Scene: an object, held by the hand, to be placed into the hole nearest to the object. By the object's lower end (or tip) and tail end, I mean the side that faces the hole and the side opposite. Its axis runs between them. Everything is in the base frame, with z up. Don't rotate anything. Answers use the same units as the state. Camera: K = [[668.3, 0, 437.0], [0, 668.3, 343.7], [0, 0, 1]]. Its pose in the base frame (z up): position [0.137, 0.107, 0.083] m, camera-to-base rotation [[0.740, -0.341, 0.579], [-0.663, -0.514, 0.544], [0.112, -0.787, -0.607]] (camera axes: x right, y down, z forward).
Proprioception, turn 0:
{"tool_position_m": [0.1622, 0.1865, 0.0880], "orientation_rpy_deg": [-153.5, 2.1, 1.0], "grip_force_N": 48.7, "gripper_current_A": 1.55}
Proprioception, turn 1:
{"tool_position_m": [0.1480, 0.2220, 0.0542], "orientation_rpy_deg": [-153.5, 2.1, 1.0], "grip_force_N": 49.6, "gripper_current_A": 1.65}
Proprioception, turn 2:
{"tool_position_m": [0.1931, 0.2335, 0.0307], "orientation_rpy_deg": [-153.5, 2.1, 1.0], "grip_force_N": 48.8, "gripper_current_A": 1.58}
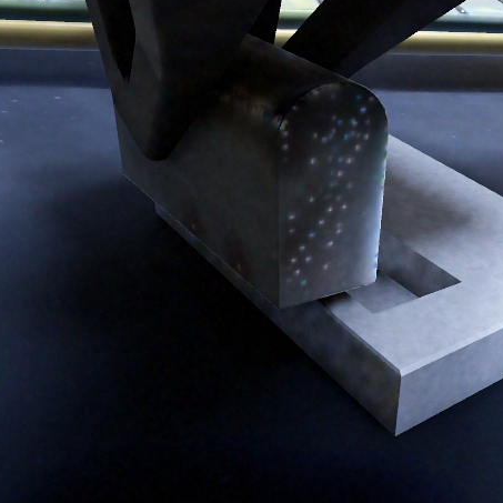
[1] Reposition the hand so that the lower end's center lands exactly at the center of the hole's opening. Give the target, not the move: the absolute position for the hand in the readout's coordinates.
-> [0.2099, 0.2290, 0.0281]
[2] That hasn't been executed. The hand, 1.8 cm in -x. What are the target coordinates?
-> [0.1751, 0.2335, 0.0307]
